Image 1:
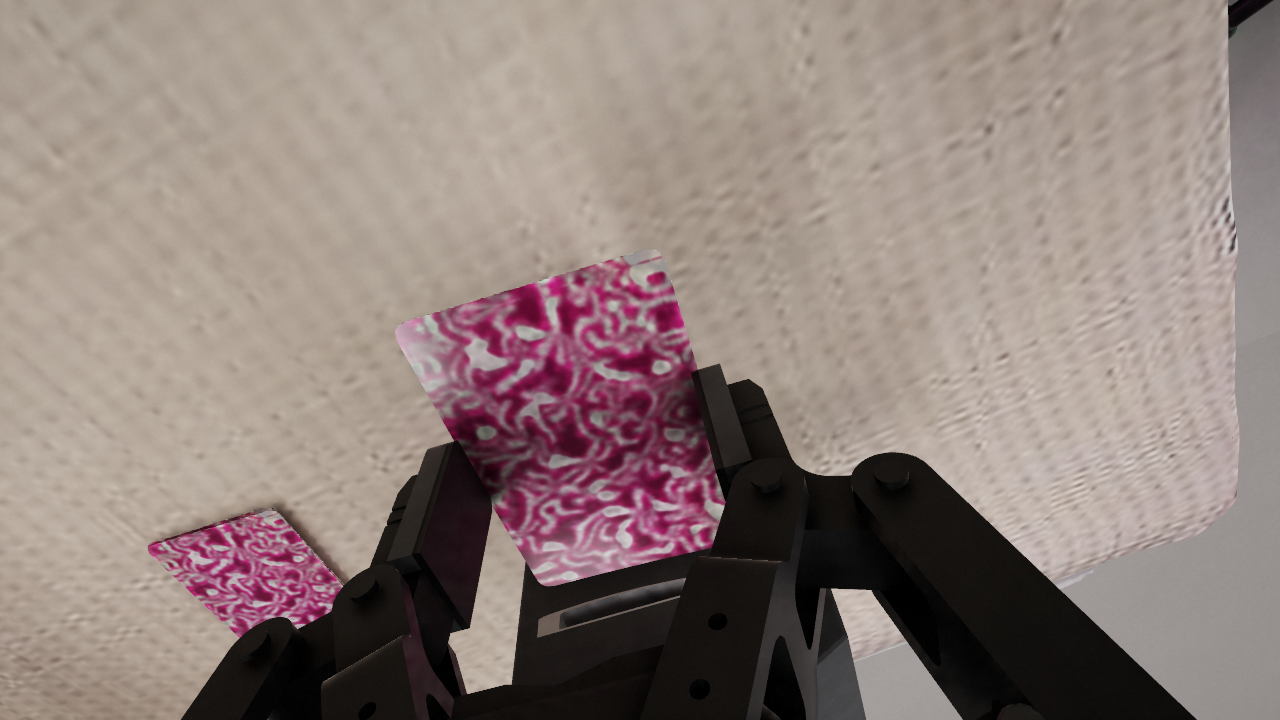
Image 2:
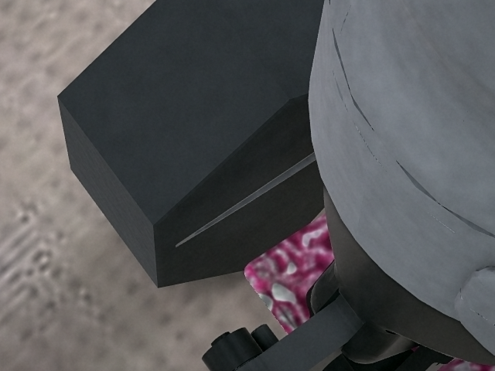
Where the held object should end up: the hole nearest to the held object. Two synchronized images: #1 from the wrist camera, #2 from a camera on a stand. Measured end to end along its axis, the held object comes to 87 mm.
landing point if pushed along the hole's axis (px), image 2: (285, 171)
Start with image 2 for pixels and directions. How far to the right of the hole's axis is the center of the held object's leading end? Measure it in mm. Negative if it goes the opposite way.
+2
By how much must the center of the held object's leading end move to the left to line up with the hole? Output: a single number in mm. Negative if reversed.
+2
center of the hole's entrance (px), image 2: (282, 177)
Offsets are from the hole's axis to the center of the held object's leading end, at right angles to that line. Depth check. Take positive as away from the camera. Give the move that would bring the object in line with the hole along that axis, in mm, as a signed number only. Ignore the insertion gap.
+3
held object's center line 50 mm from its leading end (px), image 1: (583, 425)
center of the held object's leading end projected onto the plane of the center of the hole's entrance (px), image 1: (661, 602)
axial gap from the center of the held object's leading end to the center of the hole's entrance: 18 mm
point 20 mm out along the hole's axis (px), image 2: (322, 228)
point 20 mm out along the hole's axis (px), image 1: (643, 546)
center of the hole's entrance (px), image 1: (663, 590)
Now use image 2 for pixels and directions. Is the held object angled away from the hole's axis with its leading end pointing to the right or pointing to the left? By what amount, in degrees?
right, 1 degree
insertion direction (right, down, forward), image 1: [0.29, 0.79, 0.53]
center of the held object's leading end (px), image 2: (320, 216)
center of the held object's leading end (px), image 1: (644, 563)
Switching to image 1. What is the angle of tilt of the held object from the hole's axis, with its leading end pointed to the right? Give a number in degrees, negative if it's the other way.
-1
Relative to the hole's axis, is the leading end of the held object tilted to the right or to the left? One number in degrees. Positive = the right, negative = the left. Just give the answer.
-1
